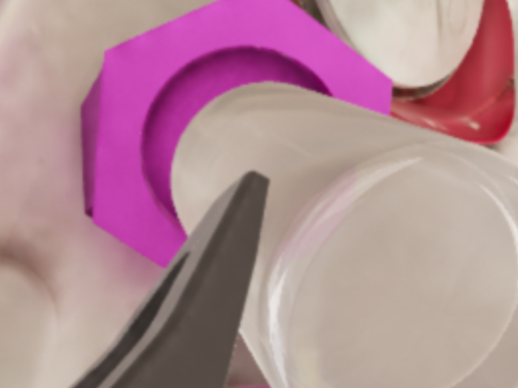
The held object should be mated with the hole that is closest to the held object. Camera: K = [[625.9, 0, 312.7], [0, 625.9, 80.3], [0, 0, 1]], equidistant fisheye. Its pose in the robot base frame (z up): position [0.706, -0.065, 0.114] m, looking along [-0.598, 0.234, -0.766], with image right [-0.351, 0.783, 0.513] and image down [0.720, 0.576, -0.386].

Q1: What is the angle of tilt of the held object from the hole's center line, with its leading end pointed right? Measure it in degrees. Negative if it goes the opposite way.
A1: -0.5
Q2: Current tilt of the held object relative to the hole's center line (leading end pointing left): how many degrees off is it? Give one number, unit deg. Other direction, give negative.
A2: 0.5
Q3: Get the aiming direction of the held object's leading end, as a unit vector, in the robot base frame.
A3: [-0.53, 0.00, -0.85]
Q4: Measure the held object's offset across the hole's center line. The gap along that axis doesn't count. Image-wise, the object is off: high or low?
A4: Low
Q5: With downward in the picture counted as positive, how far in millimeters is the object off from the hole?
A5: +8.8 mm
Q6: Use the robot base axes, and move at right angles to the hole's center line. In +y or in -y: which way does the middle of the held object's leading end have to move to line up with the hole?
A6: -y
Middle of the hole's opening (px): [245, 151]
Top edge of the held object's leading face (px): [267, 81]
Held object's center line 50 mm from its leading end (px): [306, 220]
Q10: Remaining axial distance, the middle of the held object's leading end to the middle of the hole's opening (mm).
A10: Unclear when looking along the axis: probably 0 to 18 mm. A look from the side would settle it.
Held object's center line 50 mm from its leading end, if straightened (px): [304, 221]
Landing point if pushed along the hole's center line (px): [266, 177]
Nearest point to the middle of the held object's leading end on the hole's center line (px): [246, 152]
